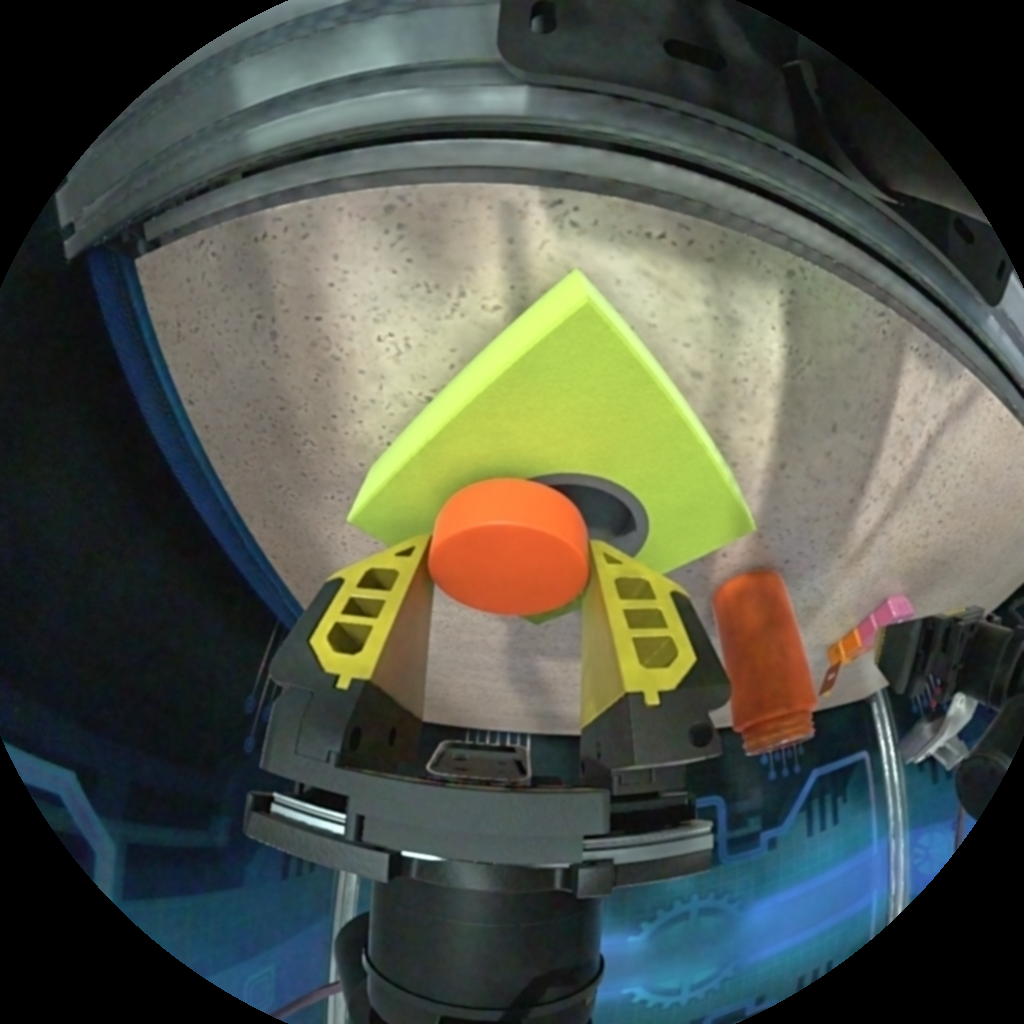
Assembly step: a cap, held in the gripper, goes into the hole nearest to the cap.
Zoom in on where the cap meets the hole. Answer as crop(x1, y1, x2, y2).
crop(260, 370, 710, 820)
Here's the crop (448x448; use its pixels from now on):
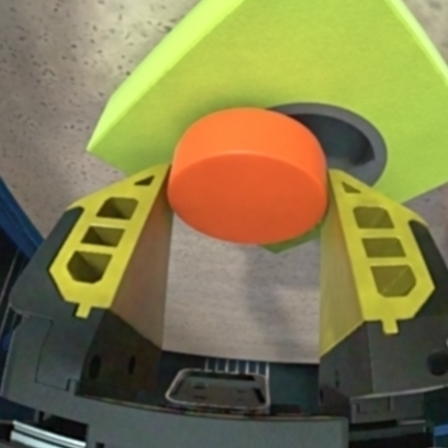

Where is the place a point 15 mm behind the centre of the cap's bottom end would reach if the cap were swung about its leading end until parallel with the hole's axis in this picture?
(246, 199)

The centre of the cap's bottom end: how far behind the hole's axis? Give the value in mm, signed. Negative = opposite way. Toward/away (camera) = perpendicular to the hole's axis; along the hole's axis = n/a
-7

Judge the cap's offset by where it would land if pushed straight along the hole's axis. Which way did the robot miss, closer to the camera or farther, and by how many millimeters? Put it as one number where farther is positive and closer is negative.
-7 mm

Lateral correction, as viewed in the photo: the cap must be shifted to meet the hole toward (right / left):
Right

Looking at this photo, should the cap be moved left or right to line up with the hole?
It should be moved right.

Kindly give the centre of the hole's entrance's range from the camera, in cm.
13.9 cm

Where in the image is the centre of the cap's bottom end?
(250, 162)

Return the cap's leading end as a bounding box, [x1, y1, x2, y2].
[178, 107, 323, 204]

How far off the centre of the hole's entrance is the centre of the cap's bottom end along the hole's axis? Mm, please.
5 mm

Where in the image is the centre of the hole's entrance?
(303, 165)

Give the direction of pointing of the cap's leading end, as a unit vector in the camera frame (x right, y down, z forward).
[0.06, -0.72, 0.69]
